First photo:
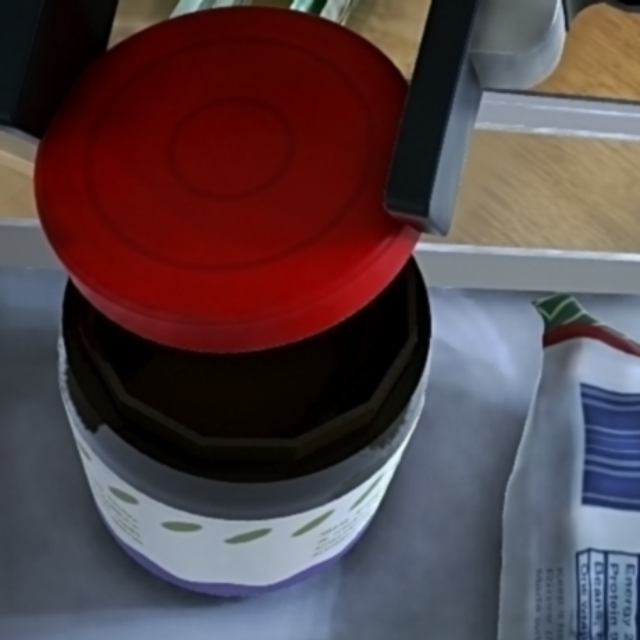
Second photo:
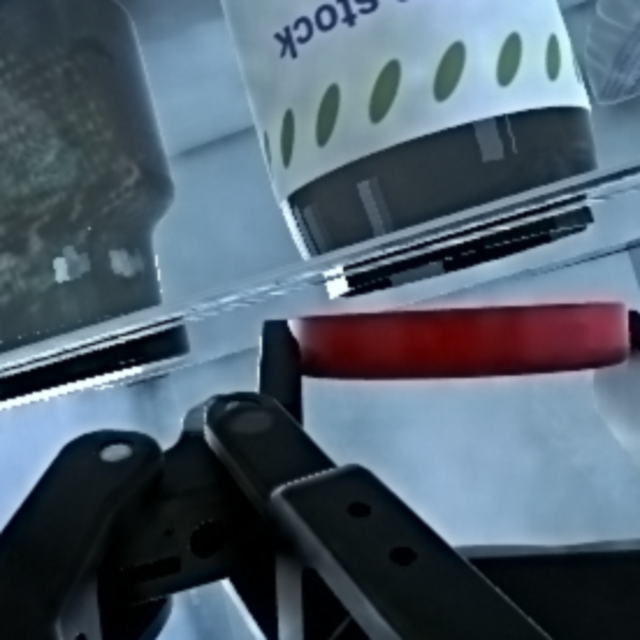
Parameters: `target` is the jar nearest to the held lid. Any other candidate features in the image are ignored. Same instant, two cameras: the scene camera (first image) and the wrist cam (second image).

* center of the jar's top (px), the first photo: (255, 293)
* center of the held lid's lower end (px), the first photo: (245, 186)
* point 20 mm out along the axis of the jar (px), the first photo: (257, 234)
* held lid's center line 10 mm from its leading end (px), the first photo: (232, 151)
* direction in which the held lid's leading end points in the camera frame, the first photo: [-0.03, 0.45, 0.89]
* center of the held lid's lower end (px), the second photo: (452, 309)
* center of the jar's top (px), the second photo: (461, 264)
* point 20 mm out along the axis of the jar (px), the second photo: (486, 355)
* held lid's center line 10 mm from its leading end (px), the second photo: (455, 361)
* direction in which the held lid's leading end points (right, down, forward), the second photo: [-0.05, -1.00, 0.08]
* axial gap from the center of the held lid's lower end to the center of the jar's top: 8.9 mm
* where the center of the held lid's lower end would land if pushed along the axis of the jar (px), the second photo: (440, 265)
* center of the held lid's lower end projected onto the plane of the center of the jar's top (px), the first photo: (245, 213)
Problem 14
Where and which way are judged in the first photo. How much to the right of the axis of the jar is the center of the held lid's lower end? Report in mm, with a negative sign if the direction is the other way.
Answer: -2.0
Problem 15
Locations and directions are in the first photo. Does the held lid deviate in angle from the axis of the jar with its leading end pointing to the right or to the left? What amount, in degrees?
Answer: right, 12°
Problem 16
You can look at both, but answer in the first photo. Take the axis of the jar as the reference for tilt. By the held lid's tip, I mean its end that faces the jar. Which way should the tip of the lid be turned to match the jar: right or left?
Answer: Left
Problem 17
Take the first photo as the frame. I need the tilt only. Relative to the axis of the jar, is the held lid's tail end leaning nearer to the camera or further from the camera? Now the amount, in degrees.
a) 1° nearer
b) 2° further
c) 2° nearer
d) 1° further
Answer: b
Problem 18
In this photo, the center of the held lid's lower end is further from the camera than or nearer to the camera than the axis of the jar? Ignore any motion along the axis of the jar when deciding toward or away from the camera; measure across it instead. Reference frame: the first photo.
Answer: further
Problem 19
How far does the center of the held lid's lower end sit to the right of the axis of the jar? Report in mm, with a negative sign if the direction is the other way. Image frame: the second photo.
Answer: -4.1
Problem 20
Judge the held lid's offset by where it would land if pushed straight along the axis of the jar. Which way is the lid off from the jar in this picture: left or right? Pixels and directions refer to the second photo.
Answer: left
